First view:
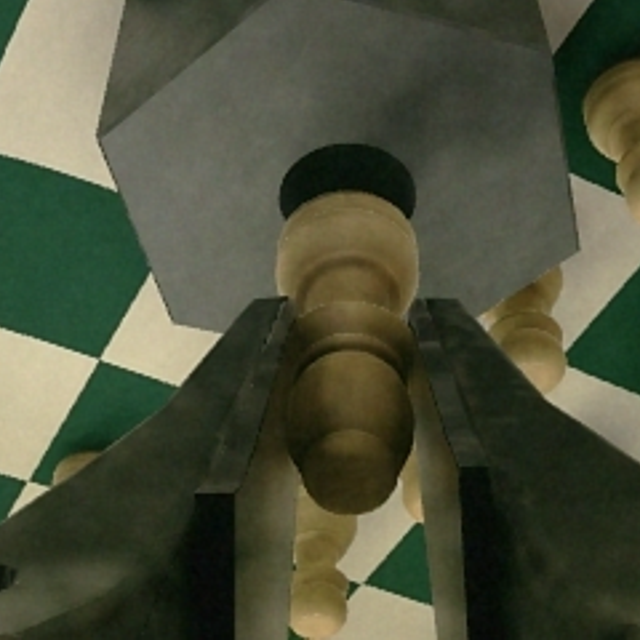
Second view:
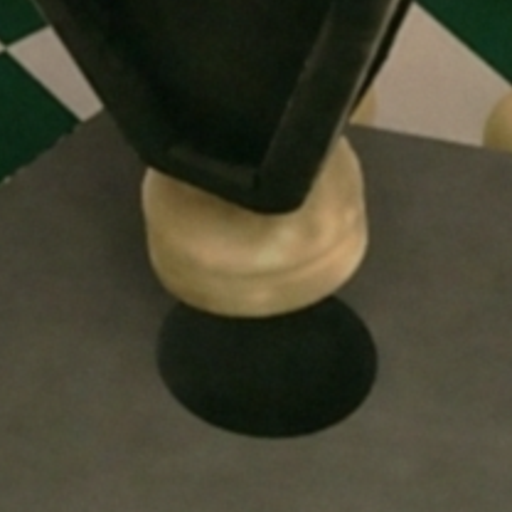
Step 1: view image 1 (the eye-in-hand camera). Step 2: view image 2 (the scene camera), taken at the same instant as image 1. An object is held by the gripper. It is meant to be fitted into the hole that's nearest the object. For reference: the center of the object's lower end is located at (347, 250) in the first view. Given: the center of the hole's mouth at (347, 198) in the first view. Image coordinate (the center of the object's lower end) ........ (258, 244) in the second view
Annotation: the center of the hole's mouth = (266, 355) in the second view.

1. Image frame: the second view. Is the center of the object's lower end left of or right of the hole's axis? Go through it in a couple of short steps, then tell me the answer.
Leading end at (258, 244), hole at (266, 355)
Gap along the axis ≈ 12.1 mm
Pushed straight in, it lands at (245, 351)
Its miss has a component of 21.1 px left
Scale that way ≈ 12.5 px/mm
Offset = 21.1 / 12.5 = 1.7 mm
=> left

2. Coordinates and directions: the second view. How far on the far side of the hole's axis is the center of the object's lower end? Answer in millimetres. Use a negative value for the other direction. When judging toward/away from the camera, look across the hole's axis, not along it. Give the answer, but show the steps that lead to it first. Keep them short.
The second view: leading end at (258, 244), hole at (266, 355)
The first view: leading end at (347, 250), hole at (347, 198)
Let g be the gap along the axis, d the offset away from the second view's camera, and s the offset to the right in the second view
s ≈ -1.7 mm
In the second view it looks 8.5 mm out along the axis: 0.69 g + 0.73 d = 8.5
In the first view it looks -0.3 mm across the axis (right is positive): 0.96 d + 0.27 s = -0.3
Solving: g = 12.1 mm, d = 0.2 mm
=> 0.2

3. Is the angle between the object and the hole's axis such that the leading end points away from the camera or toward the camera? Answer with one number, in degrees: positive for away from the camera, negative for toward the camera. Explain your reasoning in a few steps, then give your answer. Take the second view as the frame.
If it were straight, the object would be seen about 45° from end-on
It's seen about 48° from end-on
Its tail end leans 48 - 45 = 3° away from the camera, so its leading end points toward the camera
=> -3

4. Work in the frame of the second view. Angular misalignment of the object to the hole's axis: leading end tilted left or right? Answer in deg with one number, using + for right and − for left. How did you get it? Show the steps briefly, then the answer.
Leading end at (258, 244)
10 mm back along its center line: (247, 147)
If it were straight, that would be at (268, 151)
The difference has a component of 21.4 px left
At about 13.13 px/mm, that's 21.4 / 13.13 = 1.6 mm
Its tail end leans asin(1.6 / 10) = 9° that way, so its leading end points right
=> 9
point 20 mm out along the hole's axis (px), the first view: (351, 304)
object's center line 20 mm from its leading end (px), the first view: (348, 346)
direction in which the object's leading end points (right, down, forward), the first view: [-0.01, -0.46, 0.89]
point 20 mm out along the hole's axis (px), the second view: (288, 176)
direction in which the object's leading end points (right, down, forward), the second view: [0.11, 0.68, 0.72]
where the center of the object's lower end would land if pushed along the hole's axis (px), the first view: (344, 188)

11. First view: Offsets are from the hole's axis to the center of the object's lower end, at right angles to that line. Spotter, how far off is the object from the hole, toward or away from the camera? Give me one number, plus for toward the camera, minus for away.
+1.7 mm

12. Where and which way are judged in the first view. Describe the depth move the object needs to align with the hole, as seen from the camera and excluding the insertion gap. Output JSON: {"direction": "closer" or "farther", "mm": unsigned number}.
{"direction": "farther", "mm": 1.7}

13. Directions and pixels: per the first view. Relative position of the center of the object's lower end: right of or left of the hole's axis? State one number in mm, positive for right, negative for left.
-0.3
